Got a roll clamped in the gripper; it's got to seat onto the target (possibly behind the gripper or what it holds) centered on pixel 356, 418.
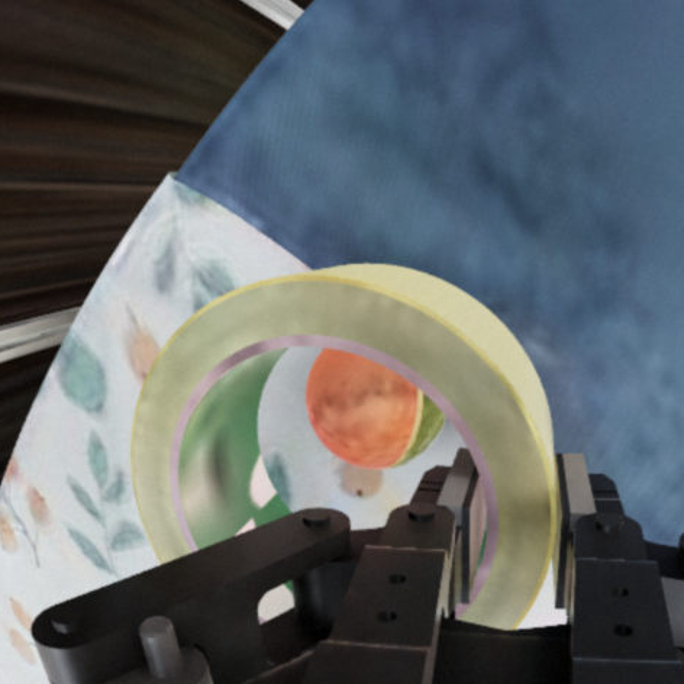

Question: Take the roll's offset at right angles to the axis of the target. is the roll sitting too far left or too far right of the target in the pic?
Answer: too far right

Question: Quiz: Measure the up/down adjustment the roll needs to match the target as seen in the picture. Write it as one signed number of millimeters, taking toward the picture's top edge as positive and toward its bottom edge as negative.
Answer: +4.2 mm

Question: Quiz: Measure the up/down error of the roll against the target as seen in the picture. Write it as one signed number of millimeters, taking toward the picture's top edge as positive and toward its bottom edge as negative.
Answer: -4.2 mm
